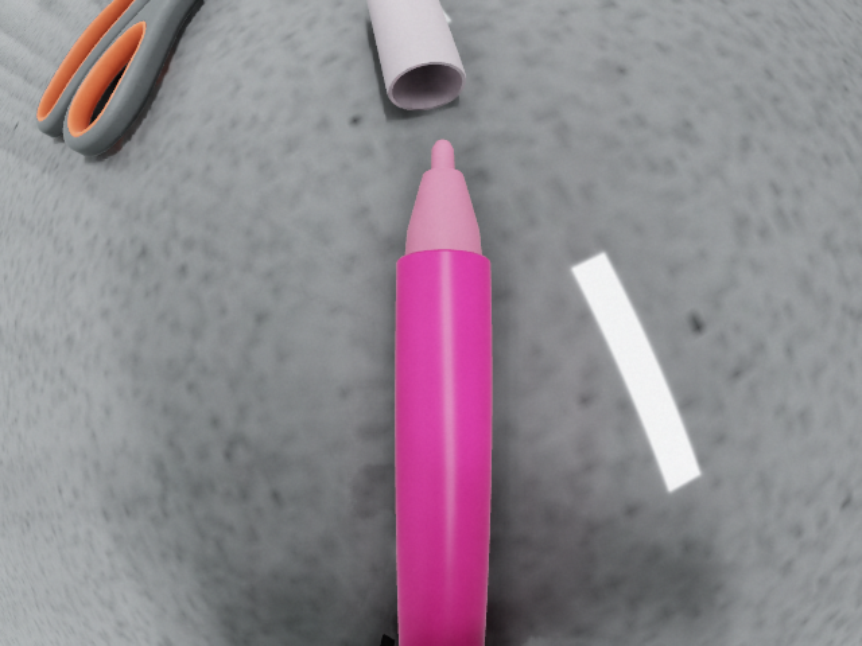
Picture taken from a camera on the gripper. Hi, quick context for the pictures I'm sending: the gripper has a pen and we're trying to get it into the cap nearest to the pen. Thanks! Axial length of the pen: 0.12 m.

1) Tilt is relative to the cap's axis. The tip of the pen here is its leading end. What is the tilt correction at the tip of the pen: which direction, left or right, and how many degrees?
Left, 12.0°

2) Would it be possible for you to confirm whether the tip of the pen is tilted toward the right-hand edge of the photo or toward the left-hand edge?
It is tilted toward the right-hand edge.

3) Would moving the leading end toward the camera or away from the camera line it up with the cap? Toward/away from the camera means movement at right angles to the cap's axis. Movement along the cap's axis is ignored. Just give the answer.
Away
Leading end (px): (442, 143)
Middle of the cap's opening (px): (427, 87)
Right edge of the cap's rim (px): (462, 79)
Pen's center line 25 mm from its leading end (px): (443, 275)
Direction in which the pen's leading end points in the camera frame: [0.00, -0.99, 0.11]
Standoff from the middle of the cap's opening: 15.1 mm
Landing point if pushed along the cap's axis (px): (425, 82)
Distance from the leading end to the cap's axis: 1.9 mm
